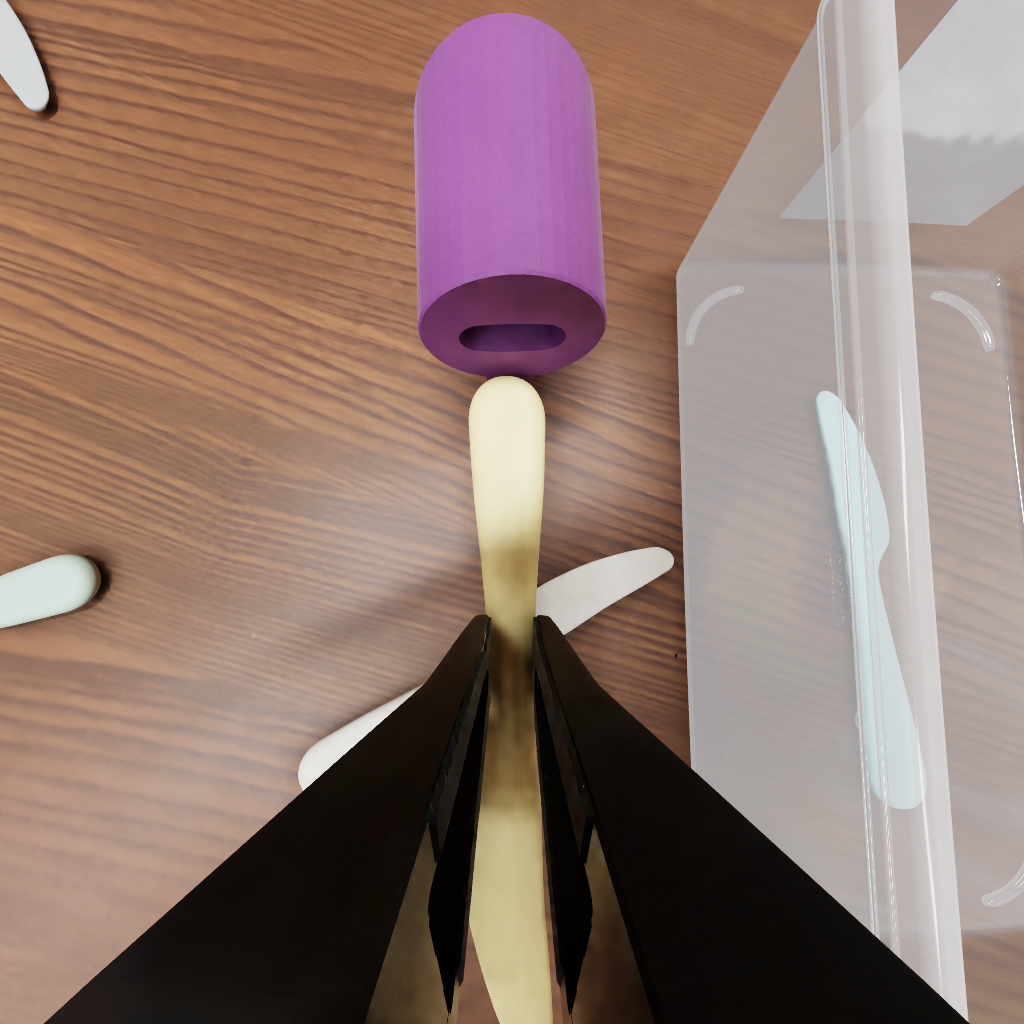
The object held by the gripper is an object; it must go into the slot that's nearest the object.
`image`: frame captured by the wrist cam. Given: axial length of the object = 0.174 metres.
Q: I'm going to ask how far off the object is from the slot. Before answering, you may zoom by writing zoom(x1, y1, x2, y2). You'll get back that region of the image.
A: zoom(330, 240, 750, 660)
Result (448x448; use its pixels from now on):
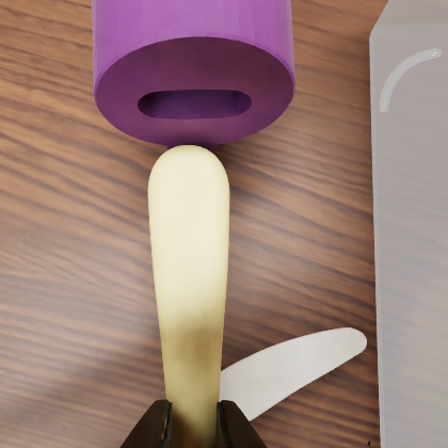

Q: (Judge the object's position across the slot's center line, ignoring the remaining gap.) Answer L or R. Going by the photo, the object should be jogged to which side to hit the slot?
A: R

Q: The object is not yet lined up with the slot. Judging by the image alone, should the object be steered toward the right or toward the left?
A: Toward the right

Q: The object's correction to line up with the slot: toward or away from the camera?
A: Toward

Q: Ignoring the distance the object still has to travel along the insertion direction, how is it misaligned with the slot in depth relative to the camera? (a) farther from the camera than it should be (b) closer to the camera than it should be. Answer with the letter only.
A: a

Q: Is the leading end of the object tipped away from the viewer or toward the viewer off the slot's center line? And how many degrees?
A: 2.9° away

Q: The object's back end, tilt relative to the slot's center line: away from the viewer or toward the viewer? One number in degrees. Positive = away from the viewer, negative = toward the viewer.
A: -2.9
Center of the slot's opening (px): (194,105)
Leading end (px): (187,146)
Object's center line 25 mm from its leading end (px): (189,234)
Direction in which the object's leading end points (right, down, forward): [-0.03, -0.99, 0.12]
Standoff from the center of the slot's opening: 2 mm
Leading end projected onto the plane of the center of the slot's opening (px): (187,139)
